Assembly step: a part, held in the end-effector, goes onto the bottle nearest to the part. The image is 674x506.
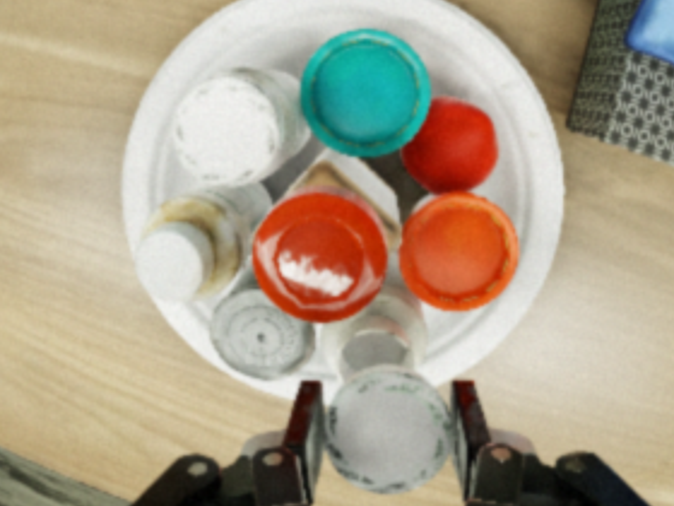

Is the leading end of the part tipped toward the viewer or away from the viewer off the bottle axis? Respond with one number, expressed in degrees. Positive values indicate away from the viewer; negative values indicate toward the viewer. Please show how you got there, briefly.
Leading end at (387, 420)
10 mm back along its center line: (387, 428)
If it were straight, that would be at (387, 438)
The difference has a component of 8.8 px toward the viewer
At about 2.58 px/mm, that's 8.8 / 2.58 = 3.4 mm
Its rear end leans asin(3.4 / 10) = 20° that way, so its leading end points away from the viewer
So: 20
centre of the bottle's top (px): (374, 365)
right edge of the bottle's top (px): (414, 364)
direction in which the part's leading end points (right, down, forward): [-0.04, -0.02, 1.00]
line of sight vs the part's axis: 15°
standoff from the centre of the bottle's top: 38.1 mm
